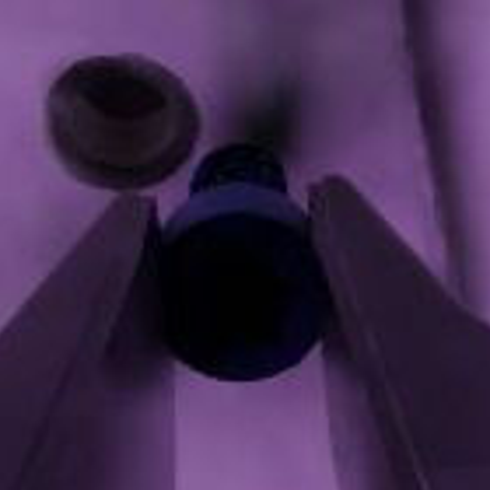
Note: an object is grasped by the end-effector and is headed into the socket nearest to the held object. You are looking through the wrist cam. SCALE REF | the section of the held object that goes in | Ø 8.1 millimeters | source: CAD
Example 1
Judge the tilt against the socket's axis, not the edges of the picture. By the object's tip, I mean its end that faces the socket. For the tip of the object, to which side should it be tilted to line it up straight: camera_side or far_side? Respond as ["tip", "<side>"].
["tip", "camera_side"]

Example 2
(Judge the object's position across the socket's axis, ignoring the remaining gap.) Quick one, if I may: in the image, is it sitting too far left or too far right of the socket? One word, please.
right

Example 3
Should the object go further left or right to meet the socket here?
left

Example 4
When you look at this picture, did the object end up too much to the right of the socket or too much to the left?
right

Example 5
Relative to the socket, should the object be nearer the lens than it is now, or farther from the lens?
Nearer

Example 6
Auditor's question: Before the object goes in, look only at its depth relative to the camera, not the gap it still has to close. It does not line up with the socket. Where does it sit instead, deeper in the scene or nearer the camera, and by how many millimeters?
Deeper in the scene, 3.9 mm

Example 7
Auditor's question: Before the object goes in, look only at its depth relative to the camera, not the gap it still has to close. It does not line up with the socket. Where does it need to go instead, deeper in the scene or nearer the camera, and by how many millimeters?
Nearer the camera, 3.9 mm
